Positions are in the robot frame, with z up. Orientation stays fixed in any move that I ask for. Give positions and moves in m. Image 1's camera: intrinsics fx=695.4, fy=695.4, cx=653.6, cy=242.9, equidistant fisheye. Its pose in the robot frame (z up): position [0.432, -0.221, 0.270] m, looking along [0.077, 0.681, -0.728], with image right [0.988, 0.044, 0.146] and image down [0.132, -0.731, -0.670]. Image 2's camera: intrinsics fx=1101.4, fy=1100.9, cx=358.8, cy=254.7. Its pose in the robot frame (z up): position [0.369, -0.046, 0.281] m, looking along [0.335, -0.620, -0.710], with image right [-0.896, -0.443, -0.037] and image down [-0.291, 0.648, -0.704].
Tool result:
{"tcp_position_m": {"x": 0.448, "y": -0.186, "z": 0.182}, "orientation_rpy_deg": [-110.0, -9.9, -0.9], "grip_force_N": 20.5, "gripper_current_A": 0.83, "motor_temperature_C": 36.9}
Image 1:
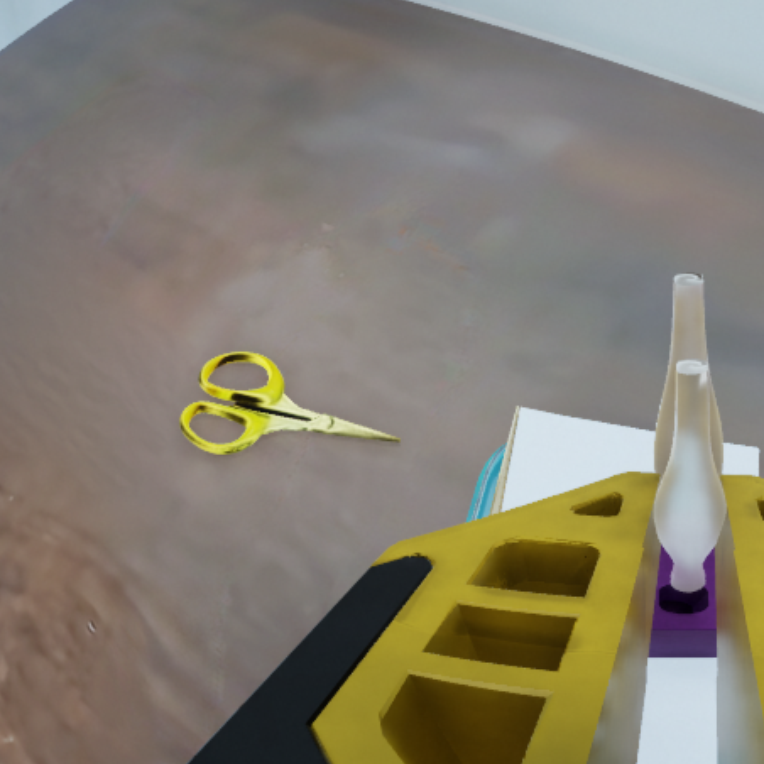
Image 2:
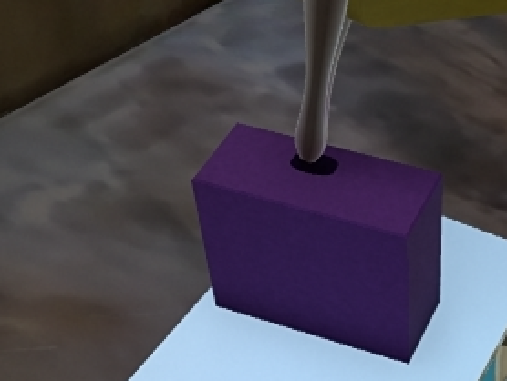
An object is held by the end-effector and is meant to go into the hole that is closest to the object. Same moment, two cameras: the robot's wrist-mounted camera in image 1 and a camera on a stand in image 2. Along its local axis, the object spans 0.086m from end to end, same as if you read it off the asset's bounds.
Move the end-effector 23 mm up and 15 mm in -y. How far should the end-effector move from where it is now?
{"x": 0.000, "y": -0.015, "z": 0.023}
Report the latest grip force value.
20.5 N
